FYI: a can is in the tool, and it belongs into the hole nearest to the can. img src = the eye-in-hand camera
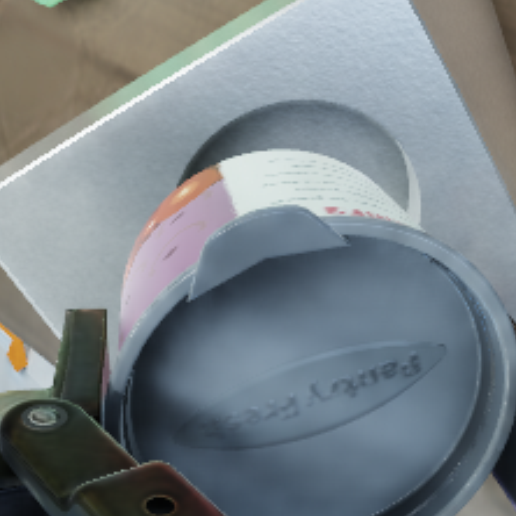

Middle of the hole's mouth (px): (297, 222)
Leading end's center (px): (271, 292)
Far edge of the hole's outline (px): (326, 328)
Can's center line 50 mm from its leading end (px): (318, 420)
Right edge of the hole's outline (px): (419, 186)
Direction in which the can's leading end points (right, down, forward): [-0.03, -0.35, 0.94]
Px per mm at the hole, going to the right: 3.9
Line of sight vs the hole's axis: 26 degrees
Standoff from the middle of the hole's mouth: 46 mm
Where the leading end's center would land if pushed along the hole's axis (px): (250, 204)
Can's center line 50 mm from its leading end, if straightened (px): (306, 442)

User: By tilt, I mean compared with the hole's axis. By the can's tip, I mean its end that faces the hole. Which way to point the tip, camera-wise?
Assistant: Toward the camera.

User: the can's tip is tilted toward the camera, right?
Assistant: no

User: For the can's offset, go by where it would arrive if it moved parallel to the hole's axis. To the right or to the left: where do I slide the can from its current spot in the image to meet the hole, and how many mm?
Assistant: To the right, 10 mm

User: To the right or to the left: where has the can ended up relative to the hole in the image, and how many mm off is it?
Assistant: To the left, 10 mm

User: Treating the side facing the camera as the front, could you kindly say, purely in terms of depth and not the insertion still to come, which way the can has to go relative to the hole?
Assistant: Toward the back

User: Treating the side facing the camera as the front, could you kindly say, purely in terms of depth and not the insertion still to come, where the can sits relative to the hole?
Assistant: In front of it

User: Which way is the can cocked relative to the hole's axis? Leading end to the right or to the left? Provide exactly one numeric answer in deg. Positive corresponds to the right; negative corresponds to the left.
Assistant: -3

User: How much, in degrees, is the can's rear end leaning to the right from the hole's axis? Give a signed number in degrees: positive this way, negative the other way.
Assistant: 3

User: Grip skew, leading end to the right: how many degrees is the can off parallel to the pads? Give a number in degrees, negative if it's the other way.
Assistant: 0
